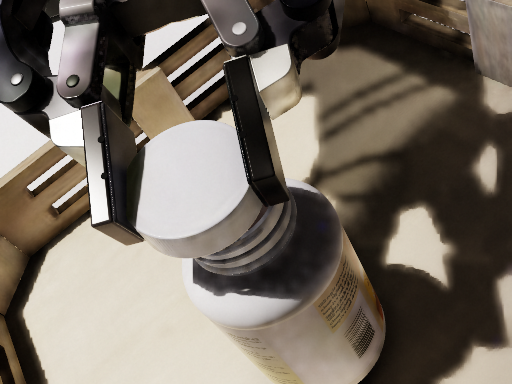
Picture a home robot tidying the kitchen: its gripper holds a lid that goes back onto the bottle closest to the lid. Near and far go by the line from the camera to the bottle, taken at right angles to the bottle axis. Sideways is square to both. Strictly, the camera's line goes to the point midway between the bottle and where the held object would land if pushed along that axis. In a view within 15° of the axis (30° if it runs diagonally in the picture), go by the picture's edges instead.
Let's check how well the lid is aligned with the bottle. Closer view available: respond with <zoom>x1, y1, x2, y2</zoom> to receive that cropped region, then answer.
<zoom>90, 90, 310, 310</zoom>
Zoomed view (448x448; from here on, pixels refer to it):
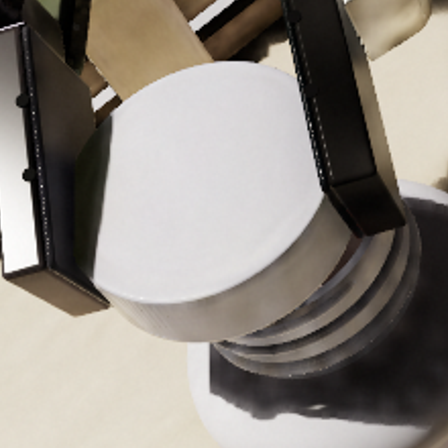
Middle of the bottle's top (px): (274, 223)
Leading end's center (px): (224, 218)
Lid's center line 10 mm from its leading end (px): (198, 179)
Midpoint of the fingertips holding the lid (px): (211, 260)
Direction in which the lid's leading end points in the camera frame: [0.28, 0.54, 0.80]
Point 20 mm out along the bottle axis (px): (211, 135)
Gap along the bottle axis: 5.8 mm
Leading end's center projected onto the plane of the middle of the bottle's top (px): (242, 241)
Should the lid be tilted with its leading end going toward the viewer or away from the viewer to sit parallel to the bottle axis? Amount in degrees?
8 degrees toward
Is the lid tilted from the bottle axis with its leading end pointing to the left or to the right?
Left
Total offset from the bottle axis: 5.4 mm
